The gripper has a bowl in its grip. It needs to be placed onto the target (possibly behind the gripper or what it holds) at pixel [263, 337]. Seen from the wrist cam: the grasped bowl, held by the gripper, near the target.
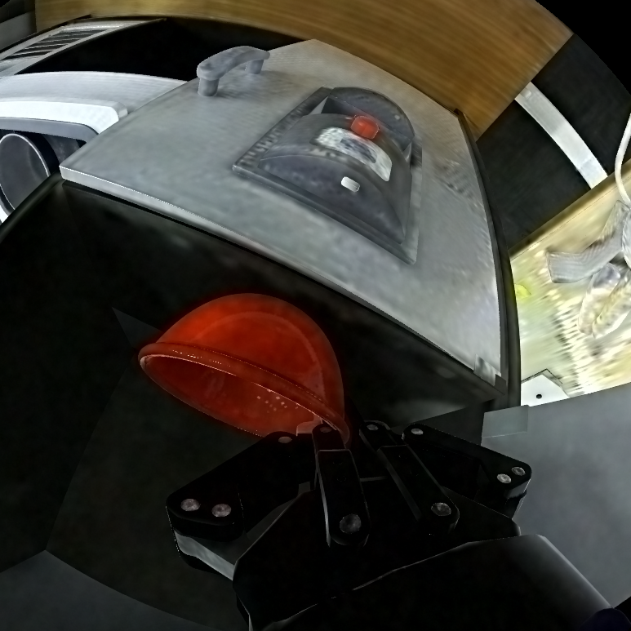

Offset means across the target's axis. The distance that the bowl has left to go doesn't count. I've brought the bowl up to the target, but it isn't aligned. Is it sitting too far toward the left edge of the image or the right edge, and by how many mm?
The right edge, 2.2 mm
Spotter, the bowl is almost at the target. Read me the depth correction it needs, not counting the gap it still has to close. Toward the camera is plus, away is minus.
-28.8 mm
